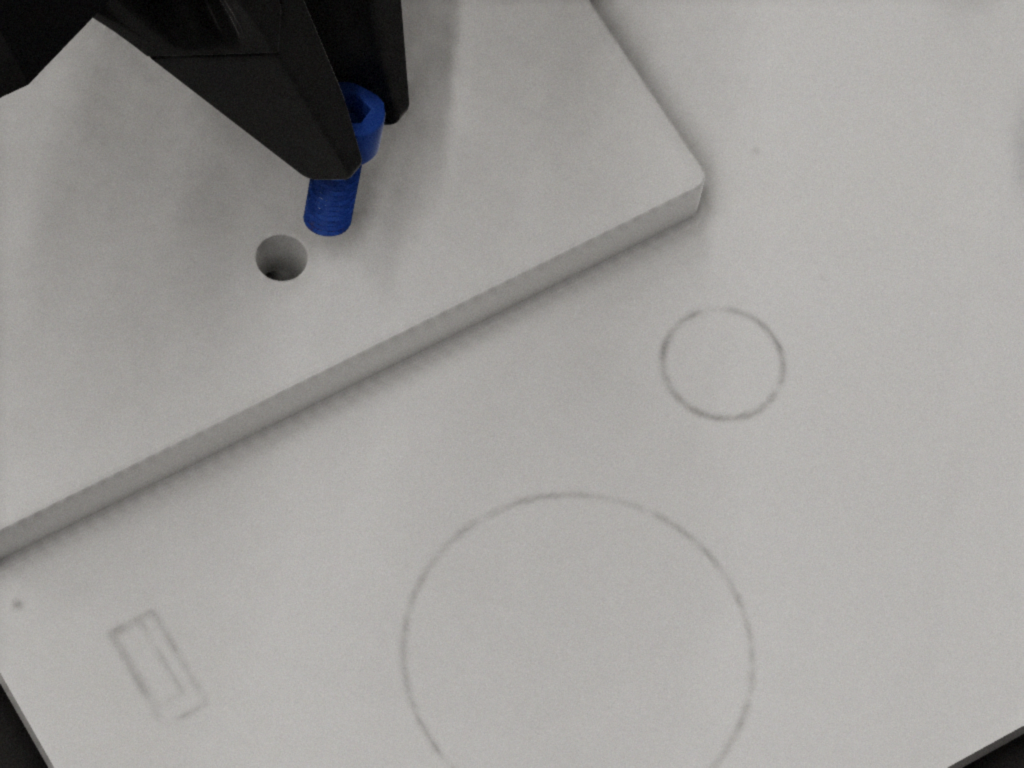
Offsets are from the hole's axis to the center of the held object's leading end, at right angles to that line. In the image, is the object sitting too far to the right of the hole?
Yes
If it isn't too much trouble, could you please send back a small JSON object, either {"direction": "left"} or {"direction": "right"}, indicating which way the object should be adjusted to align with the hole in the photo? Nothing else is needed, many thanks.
{"direction": "left"}
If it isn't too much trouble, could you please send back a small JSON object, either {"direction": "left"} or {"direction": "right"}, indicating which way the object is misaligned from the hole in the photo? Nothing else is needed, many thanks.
{"direction": "right"}
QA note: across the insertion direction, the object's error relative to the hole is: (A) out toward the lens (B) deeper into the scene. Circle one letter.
B
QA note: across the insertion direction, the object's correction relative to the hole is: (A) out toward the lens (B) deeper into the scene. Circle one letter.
A
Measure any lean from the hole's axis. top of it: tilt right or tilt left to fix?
left
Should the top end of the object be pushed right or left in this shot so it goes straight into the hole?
Left.
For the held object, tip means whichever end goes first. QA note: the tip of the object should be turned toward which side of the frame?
Right
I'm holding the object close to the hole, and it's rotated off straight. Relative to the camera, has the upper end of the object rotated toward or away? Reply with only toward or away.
away
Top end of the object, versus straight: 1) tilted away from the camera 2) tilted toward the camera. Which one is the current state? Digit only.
1
